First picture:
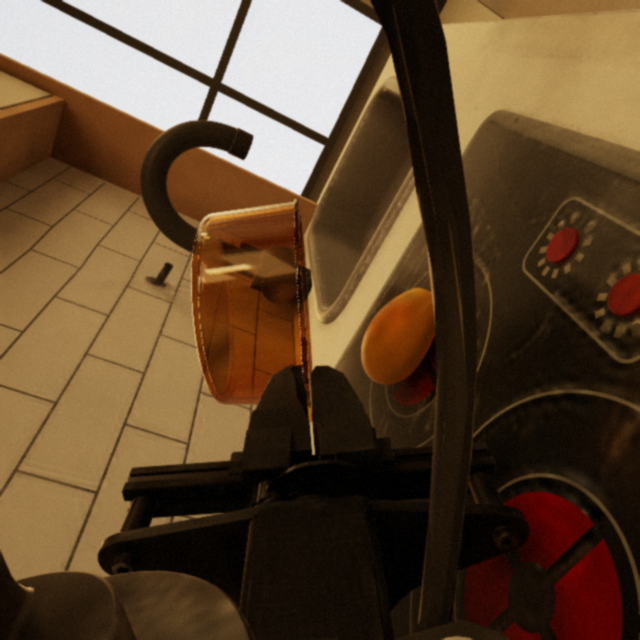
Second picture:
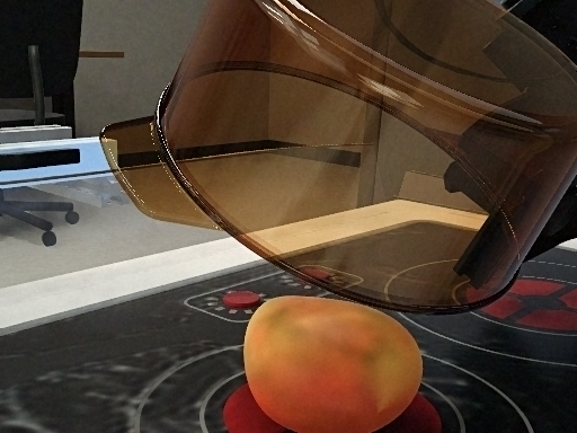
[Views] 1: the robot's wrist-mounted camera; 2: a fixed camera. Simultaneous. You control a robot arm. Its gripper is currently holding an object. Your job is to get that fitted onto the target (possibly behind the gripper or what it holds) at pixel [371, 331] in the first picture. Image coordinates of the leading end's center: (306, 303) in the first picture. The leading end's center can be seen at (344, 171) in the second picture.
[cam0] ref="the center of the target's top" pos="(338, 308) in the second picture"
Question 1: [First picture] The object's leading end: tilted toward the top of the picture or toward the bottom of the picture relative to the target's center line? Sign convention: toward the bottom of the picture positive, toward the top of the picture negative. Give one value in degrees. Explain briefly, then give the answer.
Leading end at (306, 303)
30 mm back along its center line: (233, 308)
If it were straight, that would be at (238, 275)
The difference has a component of 33.0 px toward the bottom of the picture
At about 2.47 px/mm, that's 33.0 / 2.47 = 13.4 mm
Its tail end leans asin(13.4 / 30) = 27° that way, so its leading end points toward the top of the picture
=> -27
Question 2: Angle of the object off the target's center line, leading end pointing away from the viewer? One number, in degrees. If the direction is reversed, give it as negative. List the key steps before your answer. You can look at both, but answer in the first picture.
If it were straight, the object would be seen about 76° from end-on
It's seen about 91° from end-on
Its tail end leans 91 - 76 = 15° away from the viewer, so its leading end points toward the viewer
=> -15
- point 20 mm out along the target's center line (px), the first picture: (330, 314)
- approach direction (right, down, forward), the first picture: [0.89, 0.36, 0.27]
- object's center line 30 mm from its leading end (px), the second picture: (407, 51)
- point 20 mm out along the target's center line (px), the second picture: (342, 222)
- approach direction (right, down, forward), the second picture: [-0.03, 0.97, 0.22]
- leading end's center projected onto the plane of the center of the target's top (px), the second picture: (338, 307)
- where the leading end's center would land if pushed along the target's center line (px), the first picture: (372, 330)
